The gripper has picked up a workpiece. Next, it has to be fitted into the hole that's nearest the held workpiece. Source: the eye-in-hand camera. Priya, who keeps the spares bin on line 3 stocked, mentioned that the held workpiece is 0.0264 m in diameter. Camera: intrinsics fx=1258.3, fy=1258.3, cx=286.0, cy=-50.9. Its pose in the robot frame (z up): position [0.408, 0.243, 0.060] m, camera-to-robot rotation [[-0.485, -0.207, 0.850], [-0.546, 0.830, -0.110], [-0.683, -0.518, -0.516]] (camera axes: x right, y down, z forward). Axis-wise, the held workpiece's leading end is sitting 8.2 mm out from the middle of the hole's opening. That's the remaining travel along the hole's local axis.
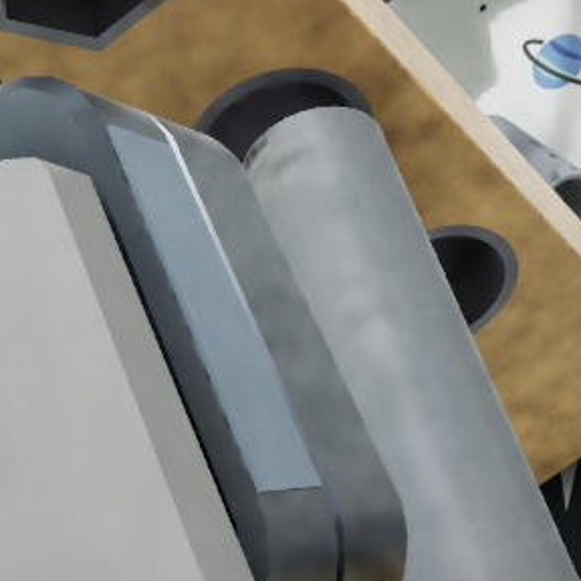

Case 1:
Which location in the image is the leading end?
(312,157)
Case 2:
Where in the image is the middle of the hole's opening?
(281,148)
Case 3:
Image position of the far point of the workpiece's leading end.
(328,199)
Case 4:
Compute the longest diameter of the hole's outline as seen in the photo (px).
165 px
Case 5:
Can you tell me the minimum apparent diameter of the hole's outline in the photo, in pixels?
123 px
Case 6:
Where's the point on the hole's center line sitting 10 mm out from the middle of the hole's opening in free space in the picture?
(294,183)
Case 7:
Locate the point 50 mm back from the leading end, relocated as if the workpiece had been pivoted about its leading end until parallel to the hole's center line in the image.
(400,377)
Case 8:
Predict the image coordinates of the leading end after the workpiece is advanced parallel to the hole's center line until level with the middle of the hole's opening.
(300,128)
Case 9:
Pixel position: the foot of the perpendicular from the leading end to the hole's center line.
(292,177)
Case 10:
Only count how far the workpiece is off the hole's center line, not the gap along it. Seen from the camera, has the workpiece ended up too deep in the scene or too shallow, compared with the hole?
Too shallow
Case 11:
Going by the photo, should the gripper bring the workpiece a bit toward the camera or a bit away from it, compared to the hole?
A bit away from the camera, 3 mm.
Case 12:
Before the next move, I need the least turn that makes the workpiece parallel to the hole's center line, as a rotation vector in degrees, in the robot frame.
[3, 7, 5]
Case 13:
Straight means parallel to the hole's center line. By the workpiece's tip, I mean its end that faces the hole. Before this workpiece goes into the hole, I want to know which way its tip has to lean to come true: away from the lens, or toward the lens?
Away from the lens
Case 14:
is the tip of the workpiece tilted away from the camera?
no
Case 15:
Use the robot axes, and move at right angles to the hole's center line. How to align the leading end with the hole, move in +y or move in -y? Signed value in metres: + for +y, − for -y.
+0.005
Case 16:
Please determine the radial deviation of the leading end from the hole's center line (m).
0.005 m
